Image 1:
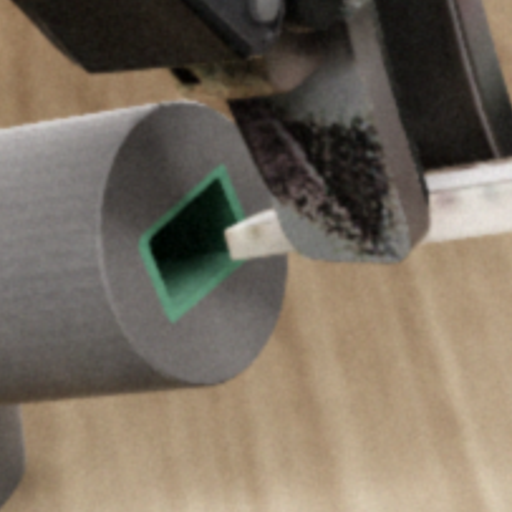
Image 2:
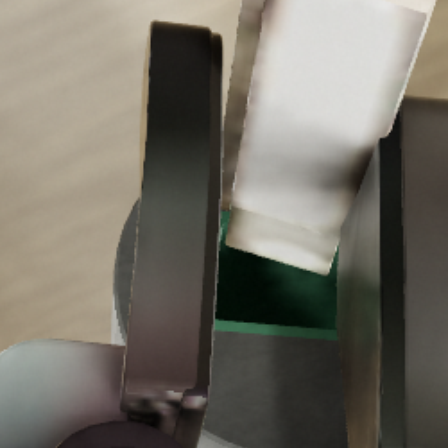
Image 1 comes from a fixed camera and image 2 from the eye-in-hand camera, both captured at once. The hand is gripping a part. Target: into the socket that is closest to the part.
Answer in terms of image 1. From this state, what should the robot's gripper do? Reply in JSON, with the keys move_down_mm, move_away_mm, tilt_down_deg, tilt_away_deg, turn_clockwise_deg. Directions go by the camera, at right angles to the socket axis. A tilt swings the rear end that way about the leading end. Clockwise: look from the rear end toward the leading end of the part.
{"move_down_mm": 0.2, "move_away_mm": -2.9, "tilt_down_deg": 1, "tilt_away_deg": 0, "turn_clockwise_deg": -11}
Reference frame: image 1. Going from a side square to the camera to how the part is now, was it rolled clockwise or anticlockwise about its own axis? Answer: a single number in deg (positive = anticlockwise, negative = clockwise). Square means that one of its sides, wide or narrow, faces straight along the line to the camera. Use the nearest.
+11
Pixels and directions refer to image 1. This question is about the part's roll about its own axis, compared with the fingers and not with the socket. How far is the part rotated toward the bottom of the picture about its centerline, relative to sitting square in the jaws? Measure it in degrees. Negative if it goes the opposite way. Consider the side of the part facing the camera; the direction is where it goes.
-13
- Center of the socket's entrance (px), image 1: [197, 242]
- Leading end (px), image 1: [250, 234]
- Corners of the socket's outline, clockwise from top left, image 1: [144, 237], [218, 176], [248, 248], [175, 310]
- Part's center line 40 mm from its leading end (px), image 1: [483, 200]
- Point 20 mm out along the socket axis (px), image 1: [307, 228]
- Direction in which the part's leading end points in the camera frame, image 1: [-0.73, 0.09, 0.68]
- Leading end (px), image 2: [281, 242]
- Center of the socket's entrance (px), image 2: [298, 279]
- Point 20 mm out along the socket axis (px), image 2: [321, 207]
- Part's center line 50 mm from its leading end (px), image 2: [340, 7]
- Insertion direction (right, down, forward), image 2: [-0.14, 0.46, 0.88]
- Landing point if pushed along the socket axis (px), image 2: [274, 268]
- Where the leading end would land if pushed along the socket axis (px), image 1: [210, 239]
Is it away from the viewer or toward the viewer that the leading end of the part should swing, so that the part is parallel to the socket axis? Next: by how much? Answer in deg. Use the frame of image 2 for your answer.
Toward, 1°
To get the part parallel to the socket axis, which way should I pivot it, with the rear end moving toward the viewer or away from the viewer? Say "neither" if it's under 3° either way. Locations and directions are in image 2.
neither
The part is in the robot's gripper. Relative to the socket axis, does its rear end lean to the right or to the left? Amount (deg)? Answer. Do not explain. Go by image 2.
0°
